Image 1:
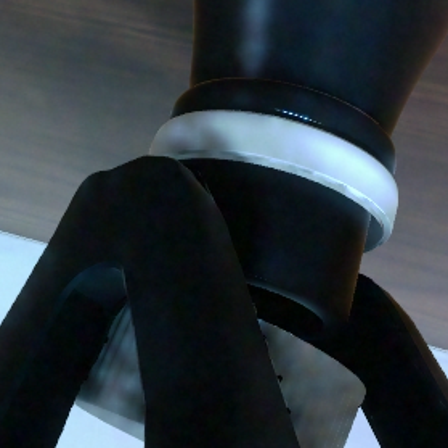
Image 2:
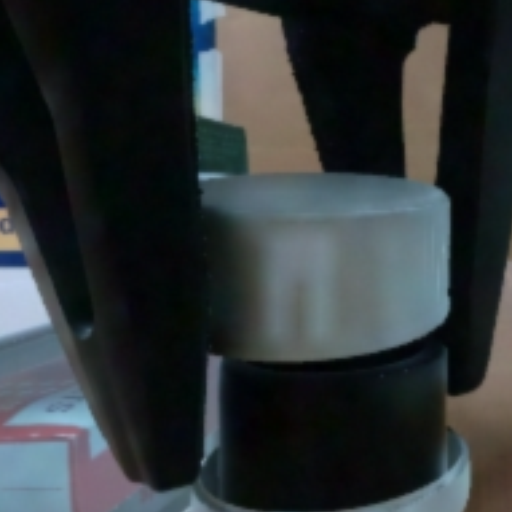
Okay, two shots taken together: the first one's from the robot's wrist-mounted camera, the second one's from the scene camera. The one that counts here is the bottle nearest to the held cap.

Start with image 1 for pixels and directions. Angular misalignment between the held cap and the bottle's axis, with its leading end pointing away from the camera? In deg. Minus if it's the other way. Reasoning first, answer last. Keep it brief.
Leading end at [234, 337]
10 mm back along its center line: [199, 421]
If it were straight, that would be at [211, 425]
The difference has a component of 0.5 px further from the camera
At about 1.27 px/mm, that's 0.5 / 1.27 = 0.4 mm
Its tail end leans asin(0.4 / 10) = 2° that way, so its leading end points nearer to the camera
=> -2

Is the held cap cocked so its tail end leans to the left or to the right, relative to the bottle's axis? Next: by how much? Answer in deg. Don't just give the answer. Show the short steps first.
Leading end at [234, 337]
10 mm back along its center line: [199, 421]
If it were straight, that would be at [211, 425]
The difference has a component of 12.5 px to the left
At about 9.28 px/mm, that's 12.5 / 9.28 = 1.3 mm
Its tail end leans asin(1.3 / 10) = 7° that way, so its leading end points to the right
=> left, 7 degrees
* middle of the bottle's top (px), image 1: [238, 304]
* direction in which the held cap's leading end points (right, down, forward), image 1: [0.41, -0.87, 0.28]
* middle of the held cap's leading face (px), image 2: [314, 308]
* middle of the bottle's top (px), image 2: [337, 347]
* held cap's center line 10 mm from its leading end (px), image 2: [314, 222]
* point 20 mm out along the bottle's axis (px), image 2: [336, 171]
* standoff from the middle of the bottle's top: 4.4 mm
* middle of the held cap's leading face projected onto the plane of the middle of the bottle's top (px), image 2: [314, 346]
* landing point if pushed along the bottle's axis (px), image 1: [243, 300]
